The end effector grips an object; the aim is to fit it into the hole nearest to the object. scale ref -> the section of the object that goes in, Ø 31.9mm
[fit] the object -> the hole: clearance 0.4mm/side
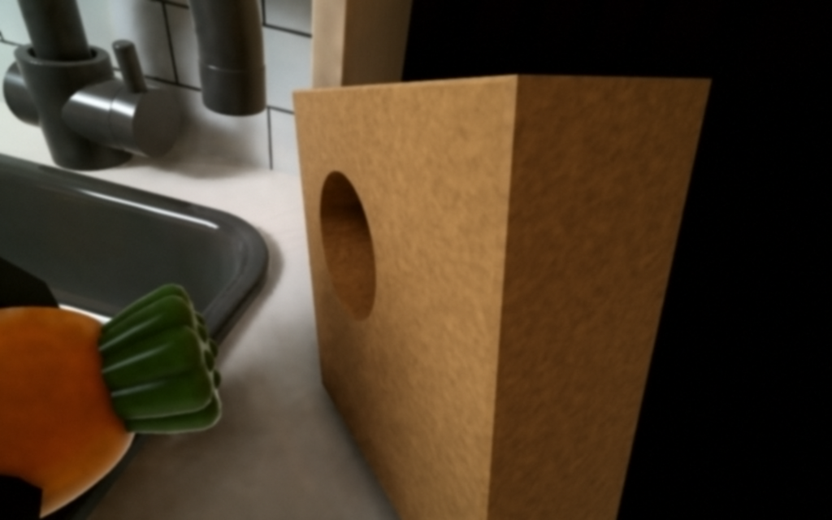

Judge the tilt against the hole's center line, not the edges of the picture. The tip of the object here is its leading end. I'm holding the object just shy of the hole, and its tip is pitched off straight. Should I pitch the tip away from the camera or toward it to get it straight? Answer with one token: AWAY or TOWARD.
AWAY
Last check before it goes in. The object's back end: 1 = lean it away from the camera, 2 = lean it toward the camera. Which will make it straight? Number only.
2
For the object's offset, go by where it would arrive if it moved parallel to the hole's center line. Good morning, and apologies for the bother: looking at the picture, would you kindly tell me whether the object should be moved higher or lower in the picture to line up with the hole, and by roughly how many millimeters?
Higher, by 15 mm
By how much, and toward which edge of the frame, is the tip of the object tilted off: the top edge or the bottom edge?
4° toward the top edge
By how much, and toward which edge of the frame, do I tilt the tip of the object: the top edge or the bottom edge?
4° toward the bottom edge
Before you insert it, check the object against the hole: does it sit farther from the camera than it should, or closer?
Farther
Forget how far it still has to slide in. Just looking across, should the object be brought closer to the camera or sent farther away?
closer
